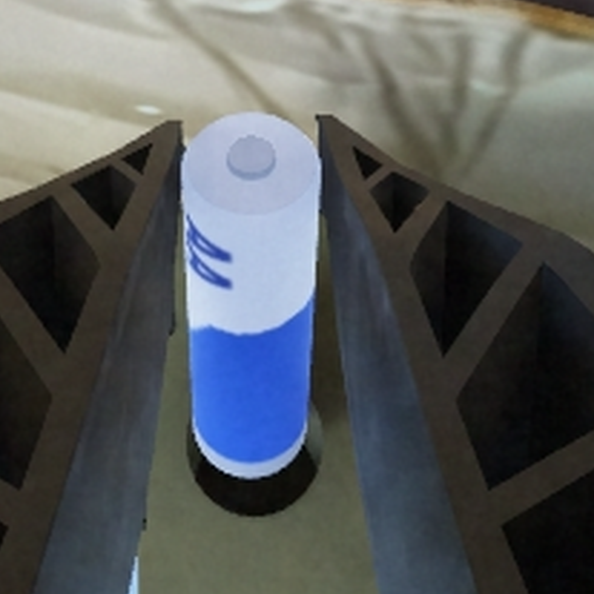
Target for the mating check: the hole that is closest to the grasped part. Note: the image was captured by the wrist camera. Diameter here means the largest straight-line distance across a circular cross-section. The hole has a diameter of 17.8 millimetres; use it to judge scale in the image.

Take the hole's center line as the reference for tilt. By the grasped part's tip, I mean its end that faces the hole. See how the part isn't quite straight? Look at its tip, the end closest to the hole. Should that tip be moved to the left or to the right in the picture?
Right
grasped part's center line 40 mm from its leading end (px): (251, 217)
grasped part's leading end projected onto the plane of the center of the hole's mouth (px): (250, 438)

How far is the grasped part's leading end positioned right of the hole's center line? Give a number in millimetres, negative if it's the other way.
0

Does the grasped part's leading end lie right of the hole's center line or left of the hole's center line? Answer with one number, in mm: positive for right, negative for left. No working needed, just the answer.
0
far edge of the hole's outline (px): (251, 368)
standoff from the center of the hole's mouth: 6 mm
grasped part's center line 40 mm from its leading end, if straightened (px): (243, 285)

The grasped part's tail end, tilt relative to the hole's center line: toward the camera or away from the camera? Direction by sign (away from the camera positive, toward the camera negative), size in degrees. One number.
11.0

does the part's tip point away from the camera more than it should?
no
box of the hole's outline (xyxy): [185, 368, 323, 517]
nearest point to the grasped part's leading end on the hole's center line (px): (253, 424)
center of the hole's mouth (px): (254, 439)
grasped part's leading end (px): (250, 424)
